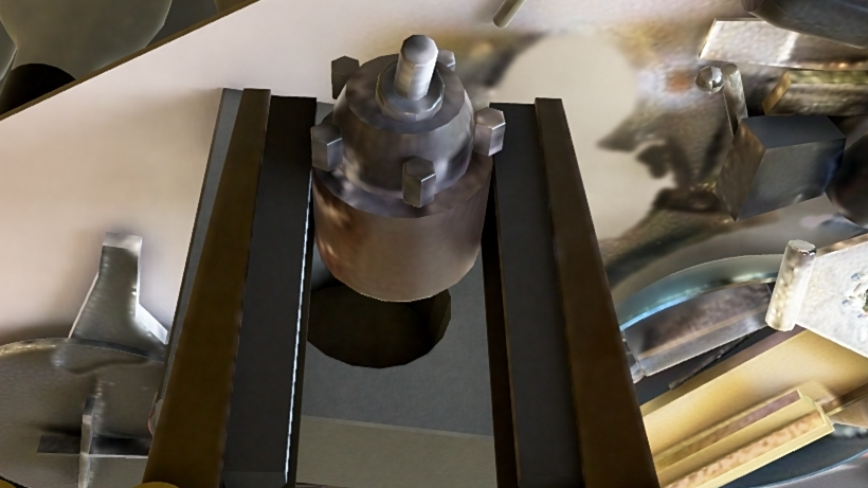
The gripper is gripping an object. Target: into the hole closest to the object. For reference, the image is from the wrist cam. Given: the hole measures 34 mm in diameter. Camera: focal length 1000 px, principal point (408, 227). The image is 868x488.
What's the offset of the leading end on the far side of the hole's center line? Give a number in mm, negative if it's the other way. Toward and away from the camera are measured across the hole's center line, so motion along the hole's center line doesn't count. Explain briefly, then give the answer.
Leading end at (397, 242), hole at (369, 297)
Gap along the axis ≈ 29.1 mm
Pushed straight in, it lands at (372, 335)
Its miss has a component of 36.6 px nearer to the camera
Scale that way ≈ 4.01 px/mm
Offset = 36.6 / 4.01 = 9.1 mm
=> -9.1
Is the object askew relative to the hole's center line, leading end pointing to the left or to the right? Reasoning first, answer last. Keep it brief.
Leading end at (397, 242)
30 mm back along its center line: (403, 117)
If it were straight, that would be at (431, 118)
The difference has a component of 26.8 px to the left
At about 6.5 px/mm, that's 26.8 / 6.5 = 4.1 mm
Its back end leans asin(4.1 / 30) = 8° that way, so its leading end points to the right
=> right
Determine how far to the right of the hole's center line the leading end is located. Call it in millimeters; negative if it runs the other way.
2.6
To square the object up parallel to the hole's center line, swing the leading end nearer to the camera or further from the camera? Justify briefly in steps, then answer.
Leading end at (397, 242)
30 mm back along its center line: (403, 117)
If it were straight, that would be at (431, 118)
The difference has a component of 4.7 px nearer to the camera
At about 4.36 px/mm, that's 4.7 / 4.36 = 1.1 mm
Its back end leans asin(1.1 / 30) = 2° that way, so its leading end points further from the camera
=> nearer
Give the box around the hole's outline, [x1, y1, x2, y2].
[285, 232, 451, 368]
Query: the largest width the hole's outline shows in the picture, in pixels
169 px
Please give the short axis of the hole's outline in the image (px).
133 px
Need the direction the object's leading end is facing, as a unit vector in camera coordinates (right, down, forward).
[-0.04, 0.65, 0.76]
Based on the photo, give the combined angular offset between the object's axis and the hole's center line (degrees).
8°
